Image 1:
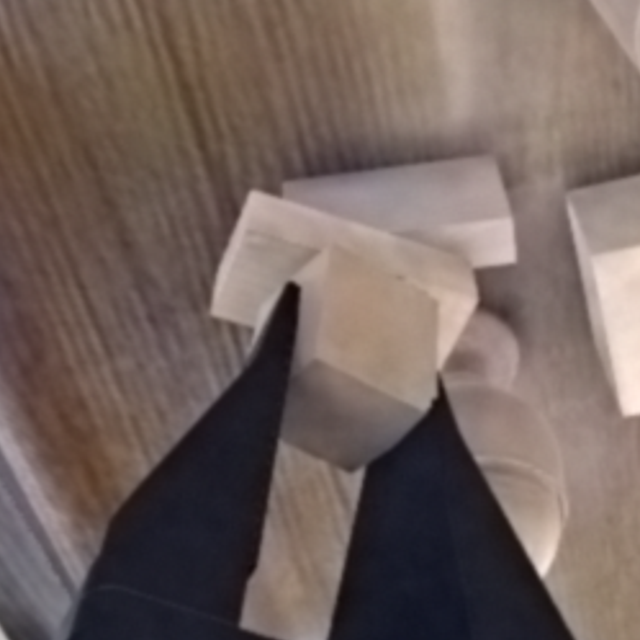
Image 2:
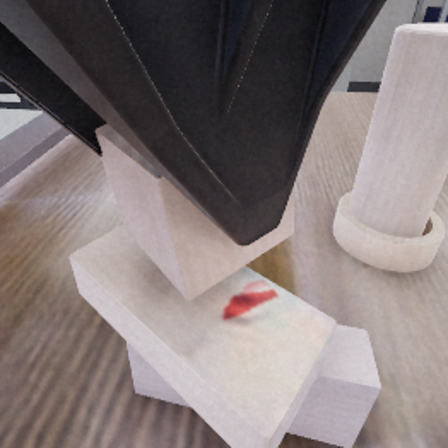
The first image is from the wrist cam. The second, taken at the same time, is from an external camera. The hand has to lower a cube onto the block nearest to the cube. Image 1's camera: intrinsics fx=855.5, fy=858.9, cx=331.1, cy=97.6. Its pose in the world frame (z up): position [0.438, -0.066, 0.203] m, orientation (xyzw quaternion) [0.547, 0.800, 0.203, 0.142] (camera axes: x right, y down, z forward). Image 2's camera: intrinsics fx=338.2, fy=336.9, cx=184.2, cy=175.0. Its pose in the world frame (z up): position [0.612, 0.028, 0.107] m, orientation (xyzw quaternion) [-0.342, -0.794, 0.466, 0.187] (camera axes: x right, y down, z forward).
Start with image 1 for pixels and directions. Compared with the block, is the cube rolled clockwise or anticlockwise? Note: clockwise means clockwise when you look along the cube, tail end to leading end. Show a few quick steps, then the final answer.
Across its leading end, its midline runs from (291, 272) to (401, 332)
Matched to the block, that would run from (286, 280) to (408, 324)
So it's rolled about 12° clockwise
So: Clockwise

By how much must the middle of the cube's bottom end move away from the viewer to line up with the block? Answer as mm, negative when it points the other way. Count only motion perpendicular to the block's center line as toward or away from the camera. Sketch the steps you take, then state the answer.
Image 1: leading end at (347, 302), block at (345, 308)
Image 2: leading end at (204, 232), block at (188, 284)
Let g be the gap along the axis, d the offset away from image 1's camera, and s the offset to the right in image 1
s ≈ 0.6 mm
In image 1 it looks -1.2 mm out along the axis: 0.67 g + 0.74 d = -1.2
In image 2 it looks 12.1 mm out along the axis: 0.67 g - 0.68 d - 0.28 s = 12.1
Solving: g = 8.7 mm, d = -9.5 mm
So: +9.5

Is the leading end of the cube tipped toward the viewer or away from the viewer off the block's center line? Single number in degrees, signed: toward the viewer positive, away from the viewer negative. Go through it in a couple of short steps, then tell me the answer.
Leading end at (347, 302)
30 mm back along its center line: (331, 417)
If it were straight, that would be at (349, 407)
The difference has a component of 11.5 px away from the viewer
At about 3.53 px/mm, that's 11.5 / 3.53 = 3.3 mm
Its tail end leans asin(3.3 / 30) = 6° that way, so its leading end points toward the viewer
So: +6

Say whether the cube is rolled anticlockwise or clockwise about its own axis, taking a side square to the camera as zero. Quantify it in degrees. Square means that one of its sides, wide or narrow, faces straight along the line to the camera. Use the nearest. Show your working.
Across its leading end, its midline runs from (291, 272) to (401, 332)
Square to the camera, that would run from (282, 292) to (413, 313)
So it's rolled about 28° clockwise
So: 28° clockwise

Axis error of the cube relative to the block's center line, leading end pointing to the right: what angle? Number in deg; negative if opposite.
+7

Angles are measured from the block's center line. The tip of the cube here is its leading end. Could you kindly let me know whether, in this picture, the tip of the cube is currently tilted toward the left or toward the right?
The tip is tilted toward the right.
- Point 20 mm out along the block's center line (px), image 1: (346, 370)
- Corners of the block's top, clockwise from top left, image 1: (245, 226), (484, 300), (434, 381), (208, 316)
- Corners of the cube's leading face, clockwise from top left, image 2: (126, 231), (212, 182), (294, 233), (192, 307)
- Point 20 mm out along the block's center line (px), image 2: (187, 215)
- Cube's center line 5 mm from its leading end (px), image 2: (201, 216)
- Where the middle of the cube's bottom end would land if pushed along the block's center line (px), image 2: (204, 258)
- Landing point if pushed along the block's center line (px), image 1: (347, 278)
